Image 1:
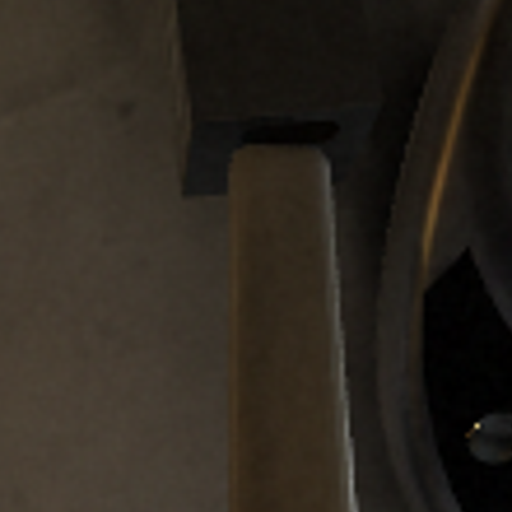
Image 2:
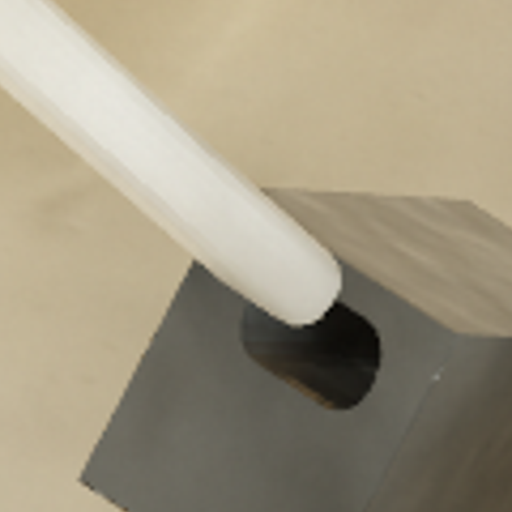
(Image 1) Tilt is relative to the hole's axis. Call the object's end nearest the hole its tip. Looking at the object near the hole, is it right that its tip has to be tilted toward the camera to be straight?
Yes
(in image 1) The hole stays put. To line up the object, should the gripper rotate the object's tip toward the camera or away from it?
Rotate the tip 18.5° toward the camera.
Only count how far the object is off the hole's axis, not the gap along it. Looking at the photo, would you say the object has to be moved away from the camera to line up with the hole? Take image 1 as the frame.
Yes
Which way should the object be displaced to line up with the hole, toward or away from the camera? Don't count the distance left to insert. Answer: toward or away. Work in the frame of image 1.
away
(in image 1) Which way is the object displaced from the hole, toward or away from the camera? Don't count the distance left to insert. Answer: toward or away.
toward
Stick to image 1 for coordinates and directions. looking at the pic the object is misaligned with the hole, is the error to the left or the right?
to the left
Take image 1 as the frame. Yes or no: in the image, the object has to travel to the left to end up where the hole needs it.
No
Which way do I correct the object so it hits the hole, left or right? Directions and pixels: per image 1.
right
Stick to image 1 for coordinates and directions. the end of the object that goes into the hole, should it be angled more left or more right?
left
